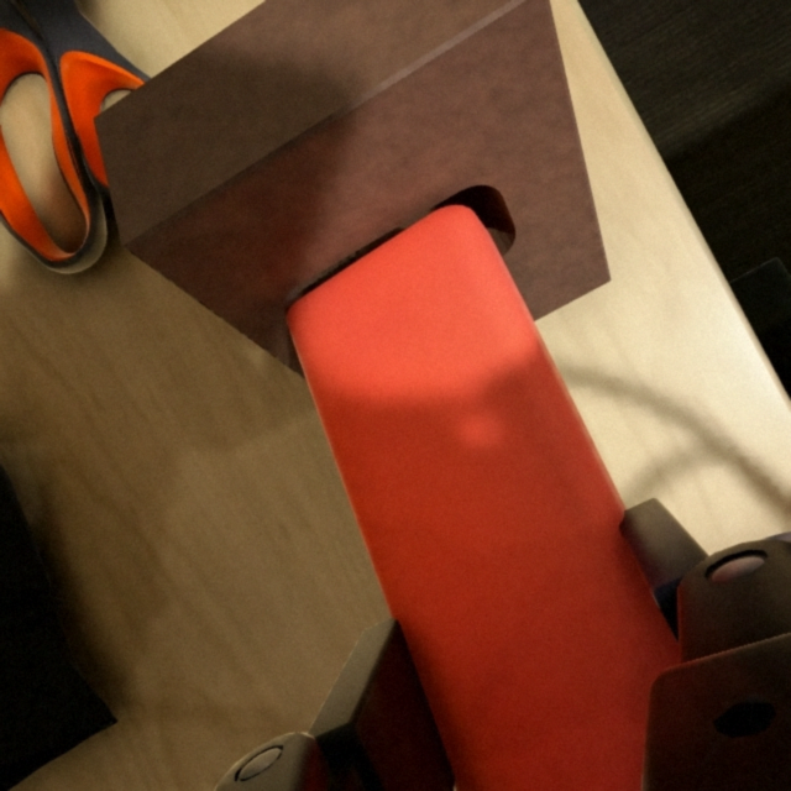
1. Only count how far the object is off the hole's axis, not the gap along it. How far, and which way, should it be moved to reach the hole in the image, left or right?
3 mm right

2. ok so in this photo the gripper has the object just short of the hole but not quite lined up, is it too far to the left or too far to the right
too far to the left

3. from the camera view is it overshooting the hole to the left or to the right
to the left

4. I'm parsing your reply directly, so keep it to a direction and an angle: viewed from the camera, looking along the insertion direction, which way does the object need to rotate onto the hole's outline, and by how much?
clockwise 6°

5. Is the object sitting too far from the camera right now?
No

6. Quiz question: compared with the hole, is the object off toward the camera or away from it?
Toward it

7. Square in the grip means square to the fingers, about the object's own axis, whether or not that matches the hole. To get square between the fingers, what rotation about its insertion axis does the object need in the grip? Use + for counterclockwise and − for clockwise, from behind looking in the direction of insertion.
-7°

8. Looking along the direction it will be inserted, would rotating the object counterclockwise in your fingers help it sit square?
No

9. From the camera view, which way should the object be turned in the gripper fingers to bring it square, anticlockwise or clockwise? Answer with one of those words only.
clockwise
